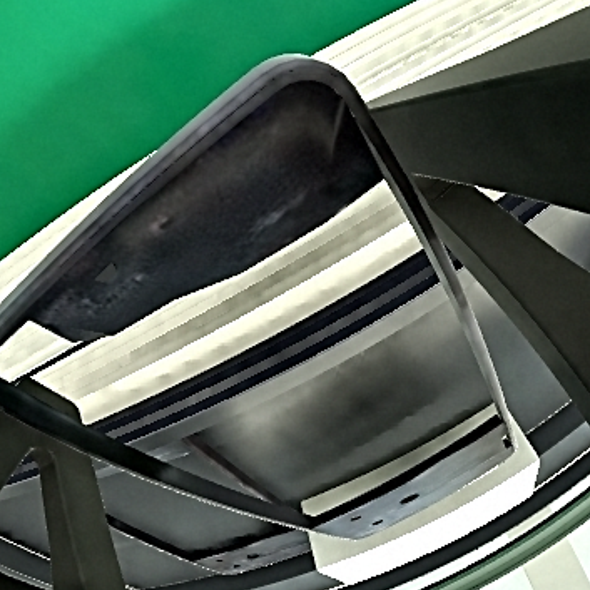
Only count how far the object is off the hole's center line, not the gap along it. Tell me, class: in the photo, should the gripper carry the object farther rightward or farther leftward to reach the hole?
It should carry it farther leftward.

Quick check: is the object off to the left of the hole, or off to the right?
It's off to the right.

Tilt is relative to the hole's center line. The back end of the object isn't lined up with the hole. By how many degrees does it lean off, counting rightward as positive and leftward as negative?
-9°

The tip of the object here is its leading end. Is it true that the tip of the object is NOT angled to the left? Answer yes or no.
yes

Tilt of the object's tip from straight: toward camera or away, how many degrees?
Away, 4°

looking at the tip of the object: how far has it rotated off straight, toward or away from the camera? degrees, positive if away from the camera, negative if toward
+4°

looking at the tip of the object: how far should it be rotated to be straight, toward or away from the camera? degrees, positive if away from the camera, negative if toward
-4°

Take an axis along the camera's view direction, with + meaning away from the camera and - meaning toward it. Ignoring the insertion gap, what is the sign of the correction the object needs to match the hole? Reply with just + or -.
+
